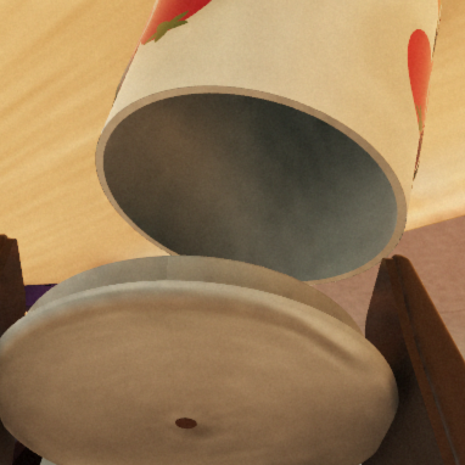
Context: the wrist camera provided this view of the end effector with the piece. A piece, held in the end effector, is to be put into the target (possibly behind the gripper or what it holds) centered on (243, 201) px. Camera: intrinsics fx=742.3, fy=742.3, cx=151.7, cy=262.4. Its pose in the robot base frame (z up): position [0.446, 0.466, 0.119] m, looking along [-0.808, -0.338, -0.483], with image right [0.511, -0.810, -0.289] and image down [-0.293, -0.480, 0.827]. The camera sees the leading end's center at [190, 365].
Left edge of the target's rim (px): [101, 161]
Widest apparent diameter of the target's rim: 301 px
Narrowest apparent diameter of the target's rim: 177 px
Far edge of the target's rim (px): [222, 272]
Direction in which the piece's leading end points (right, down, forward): [0.09, -0.77, 0.63]
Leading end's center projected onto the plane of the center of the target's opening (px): [243, 185]
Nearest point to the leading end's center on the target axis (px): [191, 377]

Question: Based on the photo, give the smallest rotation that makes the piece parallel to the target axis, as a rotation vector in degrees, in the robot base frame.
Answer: [-5, -14, 0]

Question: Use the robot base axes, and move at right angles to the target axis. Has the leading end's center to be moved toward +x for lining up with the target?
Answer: No

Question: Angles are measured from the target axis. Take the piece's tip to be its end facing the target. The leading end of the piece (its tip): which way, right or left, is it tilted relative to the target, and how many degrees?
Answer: Left, 11°

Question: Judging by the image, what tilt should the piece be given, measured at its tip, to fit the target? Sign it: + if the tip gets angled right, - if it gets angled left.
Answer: 11°

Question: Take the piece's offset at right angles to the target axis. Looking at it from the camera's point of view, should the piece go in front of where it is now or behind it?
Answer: behind

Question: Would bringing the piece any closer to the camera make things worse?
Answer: Yes

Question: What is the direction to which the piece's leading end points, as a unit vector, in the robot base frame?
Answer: [-0.24, 0.09, -0.97]

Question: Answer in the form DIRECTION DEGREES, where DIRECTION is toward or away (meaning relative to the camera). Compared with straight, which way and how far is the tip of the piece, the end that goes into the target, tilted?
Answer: away 10
